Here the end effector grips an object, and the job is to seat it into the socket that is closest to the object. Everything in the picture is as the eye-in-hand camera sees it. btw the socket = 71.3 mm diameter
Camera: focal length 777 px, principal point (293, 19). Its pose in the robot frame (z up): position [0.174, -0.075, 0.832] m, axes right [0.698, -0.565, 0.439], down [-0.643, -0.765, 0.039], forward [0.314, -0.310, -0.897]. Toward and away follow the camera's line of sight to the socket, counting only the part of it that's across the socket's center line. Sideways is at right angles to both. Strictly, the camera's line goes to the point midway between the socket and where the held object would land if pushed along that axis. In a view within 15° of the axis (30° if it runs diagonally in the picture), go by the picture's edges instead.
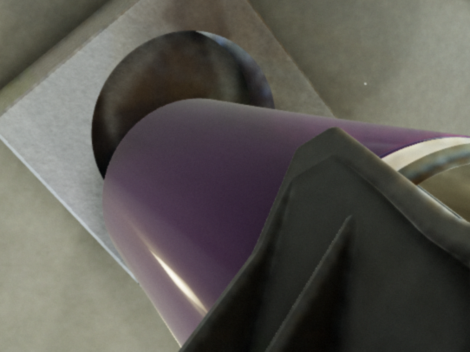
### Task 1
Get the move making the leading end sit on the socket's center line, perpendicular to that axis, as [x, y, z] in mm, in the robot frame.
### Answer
[14.4, 17.1, 0.0]
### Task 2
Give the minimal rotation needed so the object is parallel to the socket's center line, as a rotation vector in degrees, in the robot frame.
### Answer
[0, -2, 0]
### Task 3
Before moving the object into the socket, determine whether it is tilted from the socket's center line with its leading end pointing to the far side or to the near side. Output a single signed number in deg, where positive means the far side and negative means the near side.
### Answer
0
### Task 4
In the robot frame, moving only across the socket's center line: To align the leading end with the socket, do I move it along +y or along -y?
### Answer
+y
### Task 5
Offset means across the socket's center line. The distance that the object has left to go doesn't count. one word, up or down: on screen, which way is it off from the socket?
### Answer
down
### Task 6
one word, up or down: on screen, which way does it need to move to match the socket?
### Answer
up
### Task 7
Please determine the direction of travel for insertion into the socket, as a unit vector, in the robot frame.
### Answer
[0.00, 0.00, -1.00]
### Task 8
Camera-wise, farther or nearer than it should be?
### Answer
Farther
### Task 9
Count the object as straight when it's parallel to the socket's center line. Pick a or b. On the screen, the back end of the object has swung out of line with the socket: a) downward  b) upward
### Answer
b
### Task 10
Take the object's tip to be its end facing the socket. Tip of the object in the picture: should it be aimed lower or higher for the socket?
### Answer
higher
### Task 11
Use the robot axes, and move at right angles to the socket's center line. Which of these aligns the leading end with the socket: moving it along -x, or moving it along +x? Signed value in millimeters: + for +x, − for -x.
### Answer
14.4
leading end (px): (192, 189)
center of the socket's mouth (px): (188, 126)
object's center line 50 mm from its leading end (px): (247, 223)
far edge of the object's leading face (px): (261, 230)
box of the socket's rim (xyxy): [91, 30, 275, 221]
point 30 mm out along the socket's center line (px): (216, 140)
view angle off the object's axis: 24 deg
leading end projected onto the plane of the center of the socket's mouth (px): (187, 185)
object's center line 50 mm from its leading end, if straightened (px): (245, 227)
